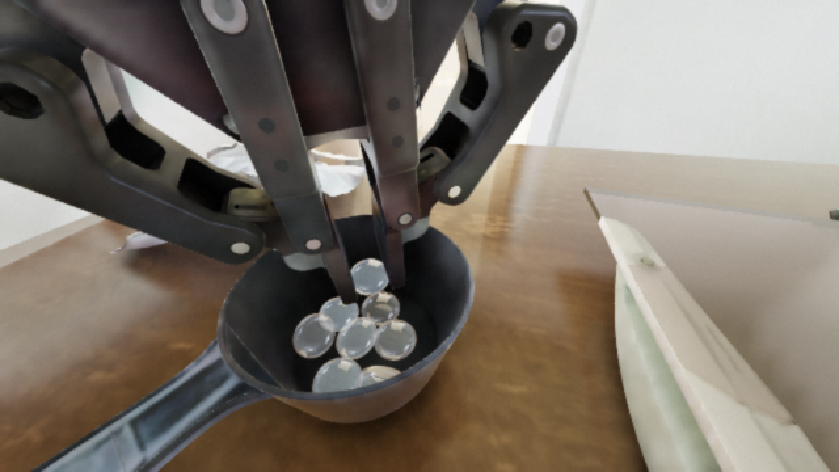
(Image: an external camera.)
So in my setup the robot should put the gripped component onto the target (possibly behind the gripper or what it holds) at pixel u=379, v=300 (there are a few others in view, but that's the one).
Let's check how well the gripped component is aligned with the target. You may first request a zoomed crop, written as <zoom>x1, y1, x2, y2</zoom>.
<zoom>290, 200, 430, 340</zoom>
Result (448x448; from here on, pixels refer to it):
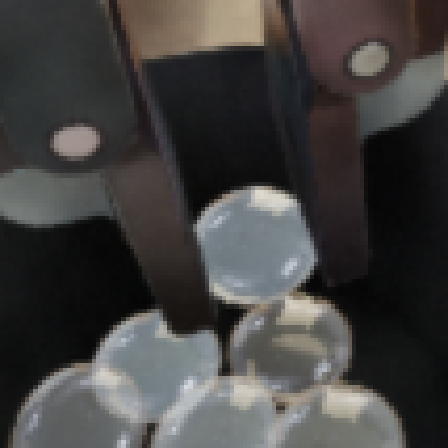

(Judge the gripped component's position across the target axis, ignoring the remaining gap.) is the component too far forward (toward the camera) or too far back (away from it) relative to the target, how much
too far back, 4 mm

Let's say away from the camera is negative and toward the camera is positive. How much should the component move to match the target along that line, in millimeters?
+4 mm

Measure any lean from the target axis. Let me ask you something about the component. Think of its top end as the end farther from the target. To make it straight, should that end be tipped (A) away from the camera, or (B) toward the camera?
A

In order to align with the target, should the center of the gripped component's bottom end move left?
no
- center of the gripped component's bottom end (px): (257, 258)
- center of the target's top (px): (287, 322)
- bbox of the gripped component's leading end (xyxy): [197, 210, 318, 311]
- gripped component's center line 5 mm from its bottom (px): (252, 237)
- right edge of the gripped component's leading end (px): (317, 247)
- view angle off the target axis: 42°
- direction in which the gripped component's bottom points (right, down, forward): [0.02, 0.70, 0.71]
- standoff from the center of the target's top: 11 mm
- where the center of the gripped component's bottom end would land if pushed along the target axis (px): (264, 308)
